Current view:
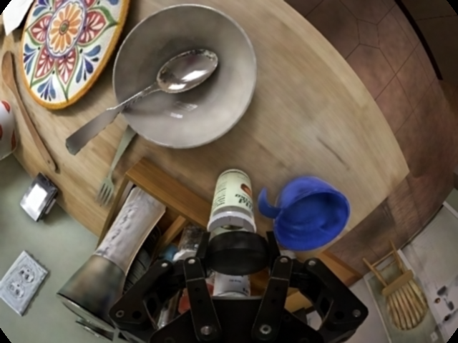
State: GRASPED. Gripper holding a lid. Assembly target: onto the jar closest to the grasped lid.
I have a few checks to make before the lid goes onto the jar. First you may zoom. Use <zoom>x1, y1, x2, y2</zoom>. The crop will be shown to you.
<zoom>160, 180, 290, 310</zoom>
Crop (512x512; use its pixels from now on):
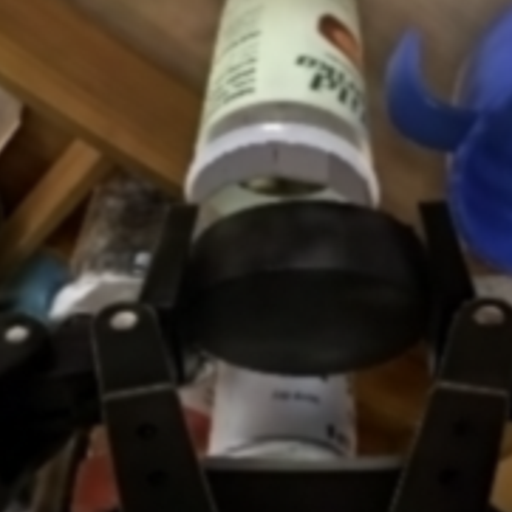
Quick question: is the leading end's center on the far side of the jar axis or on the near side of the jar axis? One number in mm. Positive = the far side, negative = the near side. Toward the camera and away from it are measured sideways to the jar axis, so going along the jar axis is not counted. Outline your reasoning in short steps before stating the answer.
Leading end at (307, 268), jar at (279, 242)
Gap along the axis ≈ 13.5 mm
Pushed straight on, it lands at (307, 224)
Its miss has a component of 19.3 px to the near side
Scale that way ≈ 2.92 px/mm
Offset = 19.3 / 2.92 = 6.6 mm
Final answer: -6.6
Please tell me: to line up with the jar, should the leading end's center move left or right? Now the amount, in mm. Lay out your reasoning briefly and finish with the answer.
Leading end at (307, 268), jar at (279, 242)
Gap along the axis ≈ 13.5 mm
Pushed straight on, it lands at (307, 224)
Its miss has a component of 27.8 px right
Scale that way ≈ 4.37 px/mm
Offset = 27.8 / 4.37 = 6.4 mm
Final answer: Left, 6.4 mm
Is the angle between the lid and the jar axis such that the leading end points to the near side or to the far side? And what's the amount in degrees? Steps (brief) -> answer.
If it were straight, the lid would be seen about 49° from end-on
It's seen about 59° from end-on
Its back end leans 59 - 49 = 10° to the far side, so its leading end points to the near side
Final answer: Near side, 10°
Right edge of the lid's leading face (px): (426, 266)
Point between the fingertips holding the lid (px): (307, 231)
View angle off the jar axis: 47°
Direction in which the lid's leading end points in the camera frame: [0.03, -0.58, 0.81]
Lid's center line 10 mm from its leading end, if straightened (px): (307, 304)
